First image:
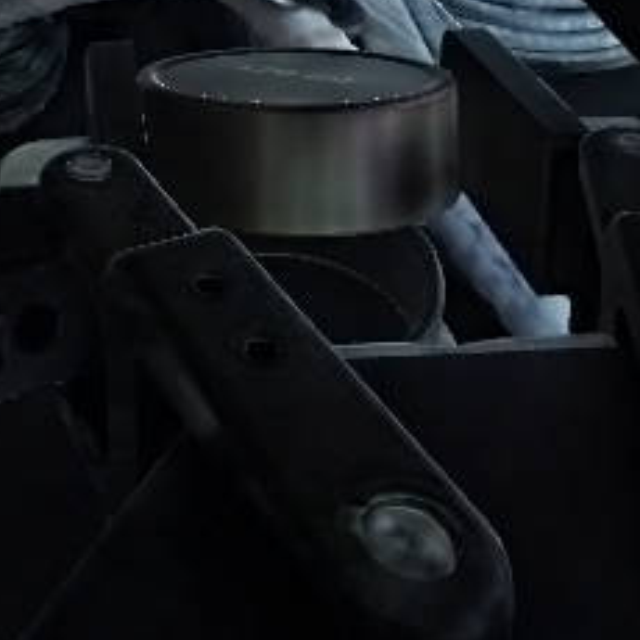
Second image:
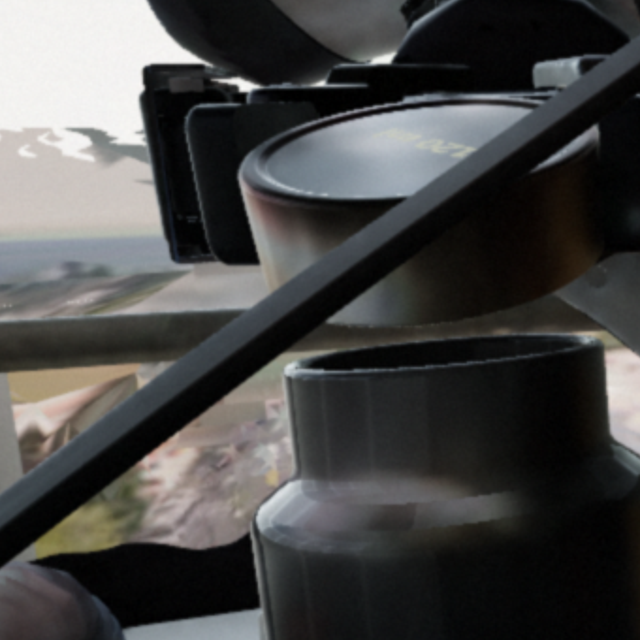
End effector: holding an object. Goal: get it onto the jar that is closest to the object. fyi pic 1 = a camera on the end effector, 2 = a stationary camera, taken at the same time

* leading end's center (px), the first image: (296, 183)
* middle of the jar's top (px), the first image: (293, 258)
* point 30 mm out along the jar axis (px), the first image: (303, 90)
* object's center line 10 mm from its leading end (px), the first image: (294, 116)
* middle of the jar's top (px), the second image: (450, 348)
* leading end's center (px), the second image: (443, 253)
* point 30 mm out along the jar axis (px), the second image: (432, 140)
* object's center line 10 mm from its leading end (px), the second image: (432, 187)
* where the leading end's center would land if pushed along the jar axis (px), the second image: (452, 348)
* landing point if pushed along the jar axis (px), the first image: (291, 258)
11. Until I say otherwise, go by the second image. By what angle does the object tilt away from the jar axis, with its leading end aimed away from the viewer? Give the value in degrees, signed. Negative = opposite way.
21
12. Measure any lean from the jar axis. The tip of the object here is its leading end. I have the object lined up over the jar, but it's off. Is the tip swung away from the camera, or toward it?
Away from the camera.
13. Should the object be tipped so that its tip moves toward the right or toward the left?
Its tip should move toward the left.
